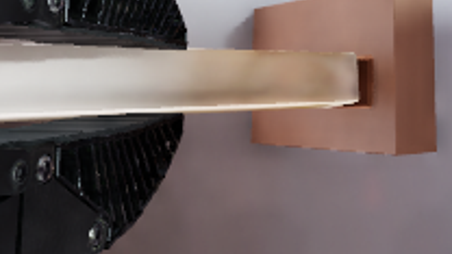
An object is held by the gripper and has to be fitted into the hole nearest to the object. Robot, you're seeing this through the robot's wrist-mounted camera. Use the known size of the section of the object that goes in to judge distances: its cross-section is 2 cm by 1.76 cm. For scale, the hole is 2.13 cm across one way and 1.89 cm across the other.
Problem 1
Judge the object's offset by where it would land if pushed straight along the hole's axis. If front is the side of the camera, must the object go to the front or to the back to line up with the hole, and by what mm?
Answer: To the front, 2 mm.
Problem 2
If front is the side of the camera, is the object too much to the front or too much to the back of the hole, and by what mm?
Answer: Too much to the back, 2 mm.
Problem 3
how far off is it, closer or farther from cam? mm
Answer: farther, 2 mm
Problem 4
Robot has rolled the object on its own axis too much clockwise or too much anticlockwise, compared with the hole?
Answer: anticlockwise
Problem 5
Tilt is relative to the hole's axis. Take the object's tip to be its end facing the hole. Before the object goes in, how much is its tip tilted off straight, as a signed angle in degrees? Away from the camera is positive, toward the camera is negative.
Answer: -2°
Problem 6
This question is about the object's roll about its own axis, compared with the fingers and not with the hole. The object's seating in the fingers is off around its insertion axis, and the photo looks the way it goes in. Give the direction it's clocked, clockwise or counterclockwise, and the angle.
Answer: counterclockwise, 8°
